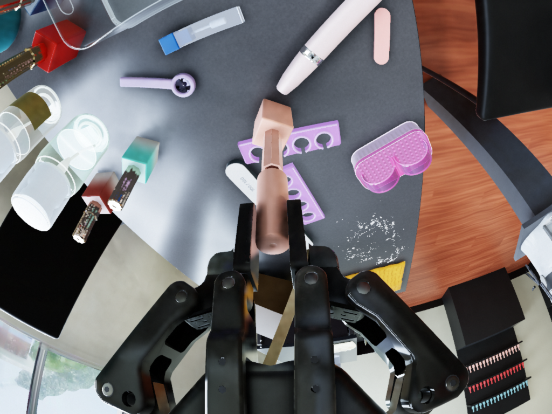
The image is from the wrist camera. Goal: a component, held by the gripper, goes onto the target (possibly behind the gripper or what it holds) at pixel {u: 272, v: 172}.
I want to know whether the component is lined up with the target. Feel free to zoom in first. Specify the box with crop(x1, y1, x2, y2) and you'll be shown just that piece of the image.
crop(210, 130, 350, 270)
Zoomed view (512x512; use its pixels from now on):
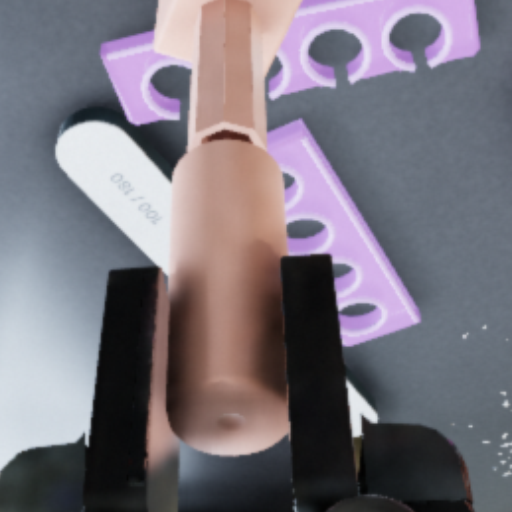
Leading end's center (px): [227, 183]
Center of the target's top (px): [227, 153]
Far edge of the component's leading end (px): [227, 225]
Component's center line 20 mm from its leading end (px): [228, 271]
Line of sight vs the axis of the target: 39.1 degrees
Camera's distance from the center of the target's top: 16.0 cm
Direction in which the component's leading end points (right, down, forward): [-0.02, -0.71, 0.70]
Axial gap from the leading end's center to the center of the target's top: 10.6 mm
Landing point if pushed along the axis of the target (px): [227, 143]
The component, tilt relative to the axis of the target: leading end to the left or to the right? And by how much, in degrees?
0.6 degrees left
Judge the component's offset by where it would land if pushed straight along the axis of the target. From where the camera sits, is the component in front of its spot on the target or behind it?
in front
